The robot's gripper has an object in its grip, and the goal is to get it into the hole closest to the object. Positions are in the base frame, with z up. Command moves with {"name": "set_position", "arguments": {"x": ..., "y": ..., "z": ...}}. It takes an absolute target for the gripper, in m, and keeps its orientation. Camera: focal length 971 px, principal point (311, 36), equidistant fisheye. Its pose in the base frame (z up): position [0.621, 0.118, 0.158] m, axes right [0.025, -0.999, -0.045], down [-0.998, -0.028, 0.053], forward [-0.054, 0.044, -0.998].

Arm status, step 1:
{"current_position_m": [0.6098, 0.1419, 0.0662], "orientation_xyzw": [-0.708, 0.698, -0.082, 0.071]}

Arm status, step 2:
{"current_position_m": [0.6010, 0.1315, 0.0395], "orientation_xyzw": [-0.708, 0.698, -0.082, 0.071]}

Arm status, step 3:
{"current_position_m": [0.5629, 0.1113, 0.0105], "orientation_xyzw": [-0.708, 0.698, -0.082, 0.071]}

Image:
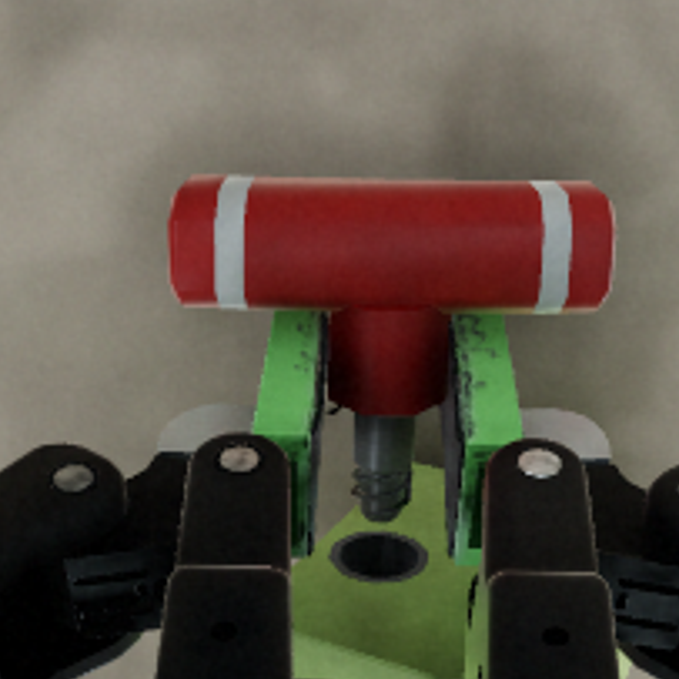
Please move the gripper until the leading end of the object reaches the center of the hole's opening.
{"name": "set_position", "arguments": {"x": 0.5537, "y": 0.1111, "z": 0.0087}}
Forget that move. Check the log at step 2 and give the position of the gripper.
[0.6010, 0.1315, 0.0395]
